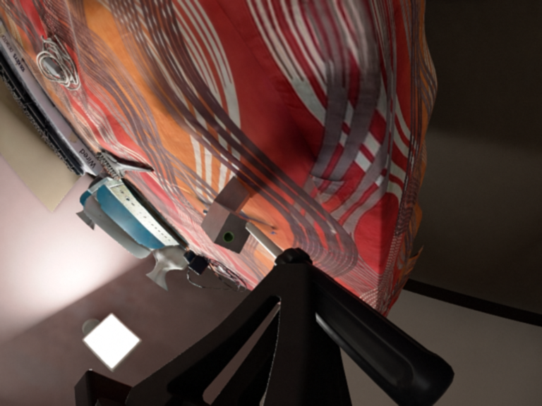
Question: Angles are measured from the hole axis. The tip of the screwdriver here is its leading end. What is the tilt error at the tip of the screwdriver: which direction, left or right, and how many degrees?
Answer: Left, 2°
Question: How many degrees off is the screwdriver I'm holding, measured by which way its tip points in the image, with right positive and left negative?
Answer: -2°
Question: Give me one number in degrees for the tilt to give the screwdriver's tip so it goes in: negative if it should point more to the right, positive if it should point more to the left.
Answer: -2°
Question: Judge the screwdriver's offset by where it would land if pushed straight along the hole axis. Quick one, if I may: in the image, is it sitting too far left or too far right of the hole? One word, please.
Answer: right
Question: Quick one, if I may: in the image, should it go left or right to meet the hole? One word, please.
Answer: left
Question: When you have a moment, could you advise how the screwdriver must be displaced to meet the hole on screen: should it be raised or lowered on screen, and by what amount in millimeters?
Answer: Lowered, 11 mm
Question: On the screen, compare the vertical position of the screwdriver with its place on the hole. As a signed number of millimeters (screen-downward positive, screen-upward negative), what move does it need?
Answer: +11 mm
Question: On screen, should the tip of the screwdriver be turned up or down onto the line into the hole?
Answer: down
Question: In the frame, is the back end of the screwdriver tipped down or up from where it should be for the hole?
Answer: down
